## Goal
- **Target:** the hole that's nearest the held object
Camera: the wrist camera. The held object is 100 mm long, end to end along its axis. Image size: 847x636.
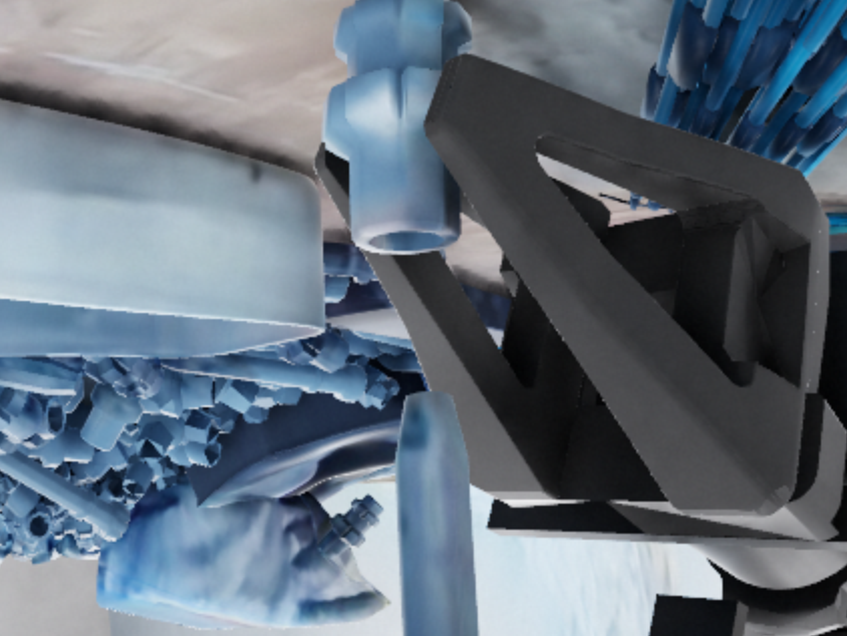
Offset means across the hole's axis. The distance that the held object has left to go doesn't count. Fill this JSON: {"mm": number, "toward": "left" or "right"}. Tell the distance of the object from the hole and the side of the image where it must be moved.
{"mm": 2.2, "toward": "left"}

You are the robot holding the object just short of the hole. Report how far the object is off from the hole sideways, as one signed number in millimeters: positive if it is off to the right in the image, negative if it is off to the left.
+2.2 mm

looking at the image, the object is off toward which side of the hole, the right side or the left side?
the right side

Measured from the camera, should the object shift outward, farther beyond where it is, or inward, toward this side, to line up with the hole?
Inward

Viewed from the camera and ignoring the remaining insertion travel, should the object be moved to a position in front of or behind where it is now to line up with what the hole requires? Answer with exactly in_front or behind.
in_front

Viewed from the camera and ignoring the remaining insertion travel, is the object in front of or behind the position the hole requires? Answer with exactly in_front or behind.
behind

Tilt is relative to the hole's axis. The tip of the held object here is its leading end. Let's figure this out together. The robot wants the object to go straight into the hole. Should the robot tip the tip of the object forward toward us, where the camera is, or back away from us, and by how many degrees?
Forward toward us, 11 degrees.

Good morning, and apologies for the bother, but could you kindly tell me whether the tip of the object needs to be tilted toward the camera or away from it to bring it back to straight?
Toward

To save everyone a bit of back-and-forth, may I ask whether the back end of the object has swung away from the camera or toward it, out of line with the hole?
Toward
